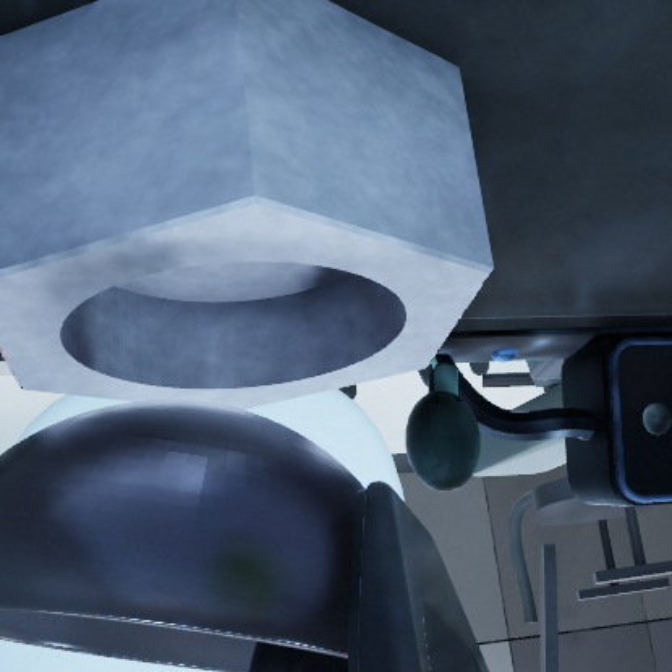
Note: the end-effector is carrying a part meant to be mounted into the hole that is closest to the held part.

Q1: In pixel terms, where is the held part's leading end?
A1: (217, 414)
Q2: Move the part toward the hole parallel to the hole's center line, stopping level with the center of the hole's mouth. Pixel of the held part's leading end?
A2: (205, 263)
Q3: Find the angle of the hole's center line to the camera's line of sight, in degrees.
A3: 68
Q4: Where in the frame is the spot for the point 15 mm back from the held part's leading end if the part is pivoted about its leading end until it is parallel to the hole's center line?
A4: (227, 545)
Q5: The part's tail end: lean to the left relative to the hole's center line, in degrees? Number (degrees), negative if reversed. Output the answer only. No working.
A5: 14
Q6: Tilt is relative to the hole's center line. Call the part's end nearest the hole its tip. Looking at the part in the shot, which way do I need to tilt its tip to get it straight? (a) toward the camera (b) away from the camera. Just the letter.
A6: a
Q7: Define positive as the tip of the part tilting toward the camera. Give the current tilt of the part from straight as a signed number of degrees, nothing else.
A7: -2
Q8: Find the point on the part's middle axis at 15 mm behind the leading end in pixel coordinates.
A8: (191, 543)
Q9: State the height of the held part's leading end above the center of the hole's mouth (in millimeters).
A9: 18.9
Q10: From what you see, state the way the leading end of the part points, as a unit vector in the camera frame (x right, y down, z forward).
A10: [0.11, -0.93, 0.35]
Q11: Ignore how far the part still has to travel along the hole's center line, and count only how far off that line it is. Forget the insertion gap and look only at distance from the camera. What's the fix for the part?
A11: Move it away from the camera.
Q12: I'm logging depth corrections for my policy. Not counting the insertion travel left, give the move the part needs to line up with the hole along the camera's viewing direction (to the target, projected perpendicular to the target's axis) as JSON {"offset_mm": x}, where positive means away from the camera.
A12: {"offset_mm": 23.8}
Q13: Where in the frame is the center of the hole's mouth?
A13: (240, 335)
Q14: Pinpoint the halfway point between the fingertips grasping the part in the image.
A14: (371, 518)
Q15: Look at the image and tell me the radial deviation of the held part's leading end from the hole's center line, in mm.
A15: 24.0
